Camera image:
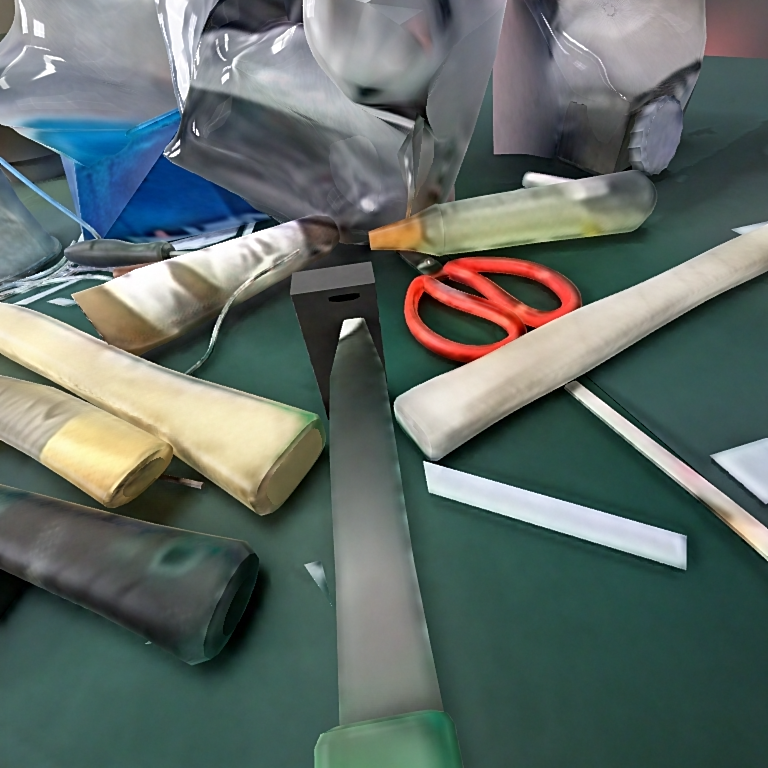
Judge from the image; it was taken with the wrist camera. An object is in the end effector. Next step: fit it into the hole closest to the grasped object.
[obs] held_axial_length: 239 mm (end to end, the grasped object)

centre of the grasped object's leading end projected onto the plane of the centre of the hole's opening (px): (353, 317)
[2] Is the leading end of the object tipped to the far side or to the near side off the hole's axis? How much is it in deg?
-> 1° to the far side
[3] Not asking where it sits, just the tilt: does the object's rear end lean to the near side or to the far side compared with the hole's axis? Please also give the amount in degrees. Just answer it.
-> 1° to the near side
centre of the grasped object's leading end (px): (353, 320)
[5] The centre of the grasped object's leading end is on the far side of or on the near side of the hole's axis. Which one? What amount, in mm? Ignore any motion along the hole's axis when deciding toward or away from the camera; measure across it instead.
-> 9.3 mm to the far side
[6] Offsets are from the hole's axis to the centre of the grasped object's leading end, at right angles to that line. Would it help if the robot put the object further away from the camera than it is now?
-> No
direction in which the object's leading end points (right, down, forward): [-0.13, -0.68, 0.72]
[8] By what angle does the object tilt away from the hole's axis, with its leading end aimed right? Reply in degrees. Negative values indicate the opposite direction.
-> -1
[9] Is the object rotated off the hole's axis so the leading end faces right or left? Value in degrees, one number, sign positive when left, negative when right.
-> 1
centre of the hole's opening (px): (344, 297)
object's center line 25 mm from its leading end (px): (359, 359)
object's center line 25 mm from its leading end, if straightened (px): (358, 360)
